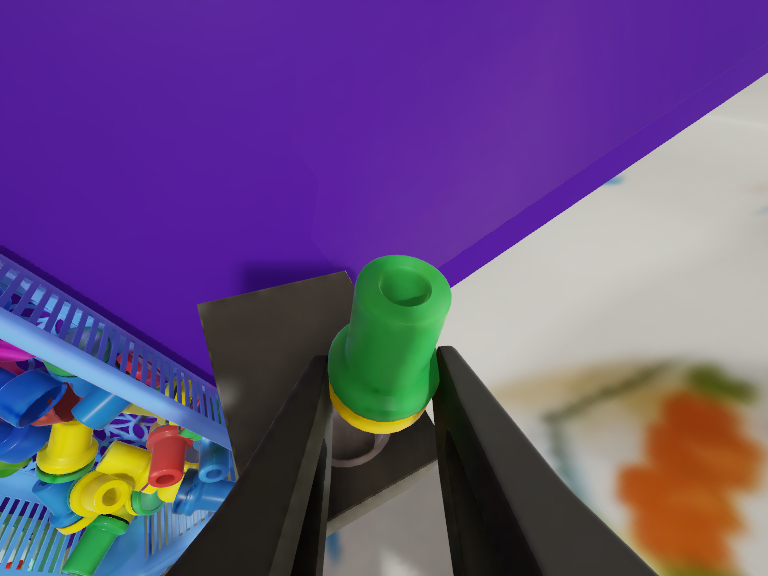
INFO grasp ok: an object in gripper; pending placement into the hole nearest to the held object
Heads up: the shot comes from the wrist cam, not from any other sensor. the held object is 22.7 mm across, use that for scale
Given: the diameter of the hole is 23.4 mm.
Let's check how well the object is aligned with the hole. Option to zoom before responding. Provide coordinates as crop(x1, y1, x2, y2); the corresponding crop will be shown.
crop(230, 260, 510, 540)
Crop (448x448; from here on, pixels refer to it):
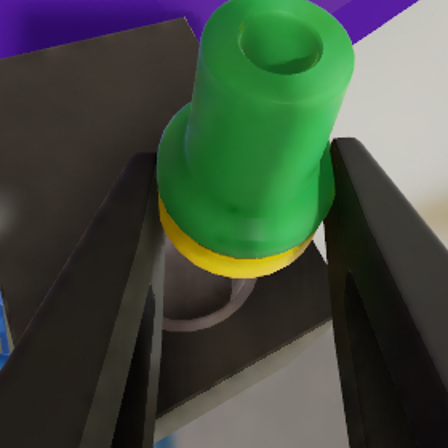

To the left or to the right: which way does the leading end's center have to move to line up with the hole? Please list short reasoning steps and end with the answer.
Leading end at (239, 196), hole at (183, 244)
Gap along the axis ≈ 21.8 mm
Pushed straight in, it lands at (213, 255)
Its miss has a component of 31.6 px to the right
Scale that way ≈ 6.02 px/mm
Offset = 31.6 / 6.02 = 5.2 mm
Answer: Left
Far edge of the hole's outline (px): (207, 184)
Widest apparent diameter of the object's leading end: 164 px
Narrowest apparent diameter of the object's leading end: 148 px
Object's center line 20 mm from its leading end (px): (261, 110)
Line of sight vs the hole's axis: 22 deg
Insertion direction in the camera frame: [-0.21, 0.65, 0.73]
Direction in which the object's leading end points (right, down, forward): [-0.14, 0.68, 0.72]
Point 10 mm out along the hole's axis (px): (191, 219)
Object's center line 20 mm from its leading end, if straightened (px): (274, 115)
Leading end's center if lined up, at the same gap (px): (203, 183)
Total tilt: 4 deg
